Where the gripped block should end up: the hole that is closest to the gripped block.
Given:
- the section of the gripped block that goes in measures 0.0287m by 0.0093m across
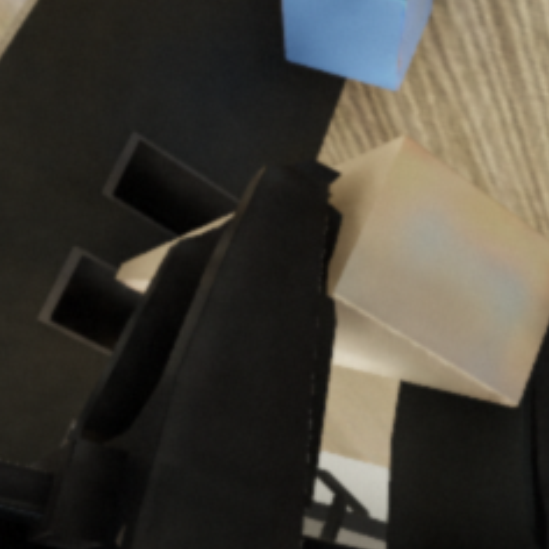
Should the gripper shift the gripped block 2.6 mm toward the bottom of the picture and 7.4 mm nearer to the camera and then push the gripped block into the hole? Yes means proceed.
No. Swing the gripped block's back end 3.2 degrees toward the top of the picture and 7.9 degrees further from the camera, pivoting on its leading end. Then make that move, and guide it straight in.
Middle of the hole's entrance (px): [137, 324]
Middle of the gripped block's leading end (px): [177, 302]
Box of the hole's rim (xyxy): [48, 254, 215, 390]
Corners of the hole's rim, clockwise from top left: [81, 254], [215, 327], [191, 390], [48, 320]
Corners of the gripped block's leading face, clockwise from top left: [122, 262], [237, 324], [230, 340], [113, 279]
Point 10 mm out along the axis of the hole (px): [159, 319]
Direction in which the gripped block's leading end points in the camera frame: [-0.52, 0.13, 0.85]
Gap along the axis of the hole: 4.9 mm
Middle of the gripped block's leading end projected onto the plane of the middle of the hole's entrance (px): [167, 305]
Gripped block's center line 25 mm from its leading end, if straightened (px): [241, 288]
